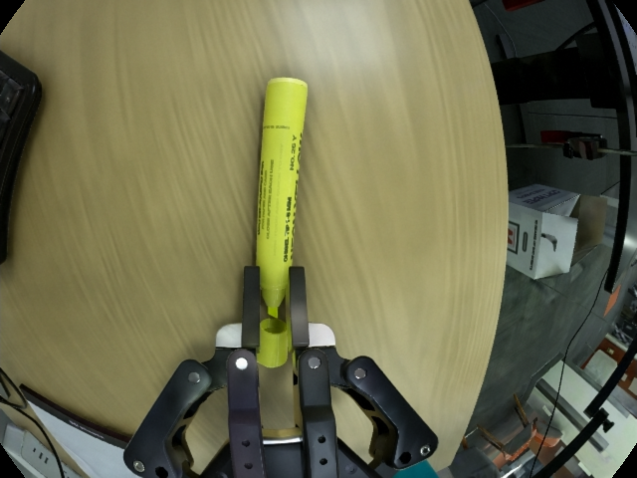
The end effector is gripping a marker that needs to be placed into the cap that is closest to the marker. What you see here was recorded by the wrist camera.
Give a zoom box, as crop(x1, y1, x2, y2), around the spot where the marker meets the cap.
crop(220, 240, 320, 340)
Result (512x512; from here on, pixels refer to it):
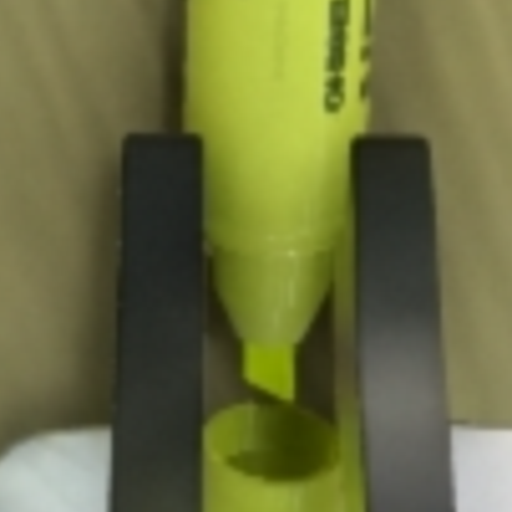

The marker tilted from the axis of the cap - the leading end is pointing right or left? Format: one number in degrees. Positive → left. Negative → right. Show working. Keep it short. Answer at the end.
Leading end at [278, 395]
30 mm back along its center line: [286, 121]
If it were straight, that would be at [306, 124]
The difference has a component of 20.2 px left
At about 10.78 px/mm, that's 20.2 / 10.78 = 1.9 mm
Its back end leans asin(1.9 / 30) = 4° that way, so its leading end points right
So: -4

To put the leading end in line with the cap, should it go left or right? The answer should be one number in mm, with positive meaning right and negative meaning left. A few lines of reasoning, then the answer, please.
Leading end at [278, 395], cap at [273, 442]
Gap along the axis ≈ 6.0 mm
Pushed straight in, it lands at [273, 442]
Its miss has a component of 0.8 px right
Scale that way ≈ 9.61 px/mm
Offset = 0.8 / 9.61 = 0.1 mm
So: -0.1

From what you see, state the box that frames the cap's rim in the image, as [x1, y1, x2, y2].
[210, 406, 334, 480]

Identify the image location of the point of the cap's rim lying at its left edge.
[210, 434]

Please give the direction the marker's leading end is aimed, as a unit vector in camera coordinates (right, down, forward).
[-0.09, 0.96, 0.27]

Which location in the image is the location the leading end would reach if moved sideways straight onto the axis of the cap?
[277, 395]
